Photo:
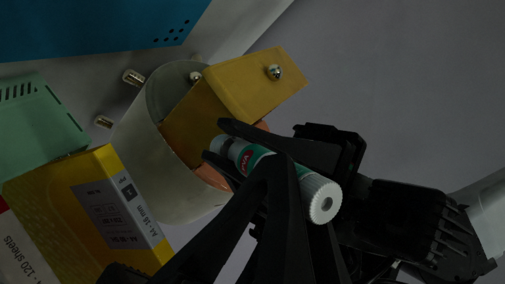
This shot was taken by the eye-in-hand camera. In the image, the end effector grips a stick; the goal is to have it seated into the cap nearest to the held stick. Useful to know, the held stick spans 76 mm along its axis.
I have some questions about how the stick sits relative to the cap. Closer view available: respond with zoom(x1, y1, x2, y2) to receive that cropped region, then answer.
zoom(190, 100, 290, 200)
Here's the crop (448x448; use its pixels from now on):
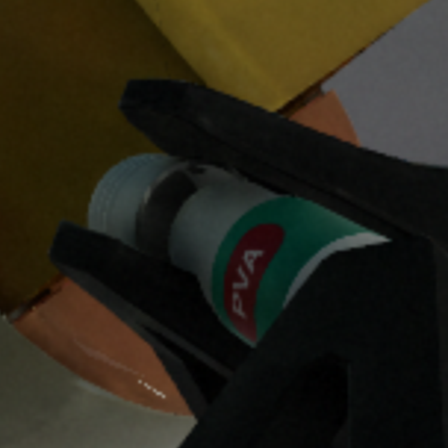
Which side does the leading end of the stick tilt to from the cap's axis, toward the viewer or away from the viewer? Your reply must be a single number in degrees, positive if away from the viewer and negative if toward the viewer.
-7
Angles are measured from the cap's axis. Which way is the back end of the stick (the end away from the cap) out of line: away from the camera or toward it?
Away from the camera
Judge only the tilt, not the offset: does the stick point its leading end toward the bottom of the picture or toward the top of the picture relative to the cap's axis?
up
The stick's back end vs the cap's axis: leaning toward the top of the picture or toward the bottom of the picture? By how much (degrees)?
11 degrees down
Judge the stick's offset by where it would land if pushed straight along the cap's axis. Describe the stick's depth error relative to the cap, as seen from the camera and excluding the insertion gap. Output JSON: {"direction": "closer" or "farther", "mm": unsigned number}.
{"direction": "farther", "mm": 1.6}
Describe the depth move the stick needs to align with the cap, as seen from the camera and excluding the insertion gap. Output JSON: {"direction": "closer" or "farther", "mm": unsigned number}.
{"direction": "closer", "mm": 1.6}
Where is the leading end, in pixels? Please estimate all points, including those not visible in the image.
(217, 235)
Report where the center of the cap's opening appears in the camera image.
(200, 229)
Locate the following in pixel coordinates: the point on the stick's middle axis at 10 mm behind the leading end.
(253, 256)
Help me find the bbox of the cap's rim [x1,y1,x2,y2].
[139, 164, 258, 292]
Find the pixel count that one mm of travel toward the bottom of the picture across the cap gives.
7.2
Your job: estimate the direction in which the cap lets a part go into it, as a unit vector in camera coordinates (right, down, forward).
[-0.45, -0.05, 0.89]
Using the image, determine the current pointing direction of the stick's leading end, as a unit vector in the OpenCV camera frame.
[-0.51, -0.25, 0.82]
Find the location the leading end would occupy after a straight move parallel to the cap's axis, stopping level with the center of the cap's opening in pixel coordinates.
(209, 233)
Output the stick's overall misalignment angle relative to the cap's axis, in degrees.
13
